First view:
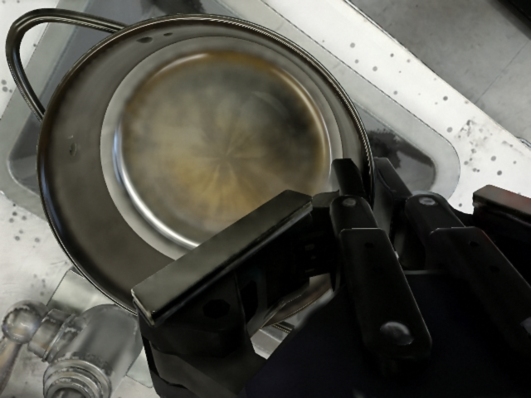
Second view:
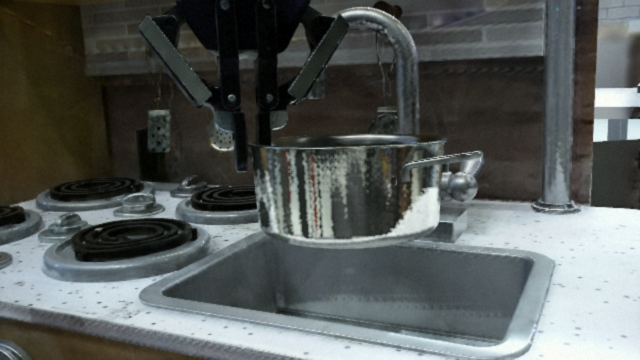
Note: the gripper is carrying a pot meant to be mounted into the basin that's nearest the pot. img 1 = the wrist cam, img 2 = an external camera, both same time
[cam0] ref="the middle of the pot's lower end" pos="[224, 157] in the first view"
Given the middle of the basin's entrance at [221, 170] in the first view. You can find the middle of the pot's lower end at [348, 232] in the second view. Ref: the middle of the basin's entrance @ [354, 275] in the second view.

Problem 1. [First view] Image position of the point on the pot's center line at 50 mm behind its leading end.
[208, 187]
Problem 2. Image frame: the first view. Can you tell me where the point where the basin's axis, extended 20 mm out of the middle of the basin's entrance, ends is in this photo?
[217, 178]
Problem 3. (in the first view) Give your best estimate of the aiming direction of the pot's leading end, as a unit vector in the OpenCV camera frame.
[0.03, -0.35, 0.94]
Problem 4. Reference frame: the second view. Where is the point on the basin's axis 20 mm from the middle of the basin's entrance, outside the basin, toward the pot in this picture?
[353, 247]
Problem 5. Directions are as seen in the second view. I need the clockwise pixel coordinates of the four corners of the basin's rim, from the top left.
[151, 295], [270, 232], [536, 256], [500, 349]
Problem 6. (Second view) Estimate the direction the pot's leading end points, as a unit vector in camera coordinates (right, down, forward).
[0.03, 0.99, 0.12]
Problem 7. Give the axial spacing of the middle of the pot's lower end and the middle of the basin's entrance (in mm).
35.8 mm
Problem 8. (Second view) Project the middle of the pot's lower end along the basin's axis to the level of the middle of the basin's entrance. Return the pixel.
[350, 283]
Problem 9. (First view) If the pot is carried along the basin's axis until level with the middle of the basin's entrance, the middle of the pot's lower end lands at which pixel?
[230, 145]
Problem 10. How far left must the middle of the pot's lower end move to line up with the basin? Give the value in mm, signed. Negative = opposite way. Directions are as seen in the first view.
5.9
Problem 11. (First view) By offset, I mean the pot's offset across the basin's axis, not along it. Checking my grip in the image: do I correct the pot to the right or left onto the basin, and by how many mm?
Left, 5.9 mm
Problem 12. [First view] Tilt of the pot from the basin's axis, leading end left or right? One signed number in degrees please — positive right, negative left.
1
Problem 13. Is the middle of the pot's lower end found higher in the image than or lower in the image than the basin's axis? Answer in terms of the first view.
Higher
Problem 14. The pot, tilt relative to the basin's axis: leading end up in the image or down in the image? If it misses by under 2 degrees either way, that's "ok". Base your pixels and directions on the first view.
Up
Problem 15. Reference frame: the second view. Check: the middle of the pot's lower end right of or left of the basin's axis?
Left
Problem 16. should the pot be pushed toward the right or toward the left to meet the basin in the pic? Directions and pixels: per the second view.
toward the right
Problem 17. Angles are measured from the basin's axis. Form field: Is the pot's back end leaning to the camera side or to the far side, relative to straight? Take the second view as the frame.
The back end leans 4° to the far side.
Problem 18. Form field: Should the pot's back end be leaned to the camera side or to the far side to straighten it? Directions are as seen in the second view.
The back end should be leaned 4° to the camera side.
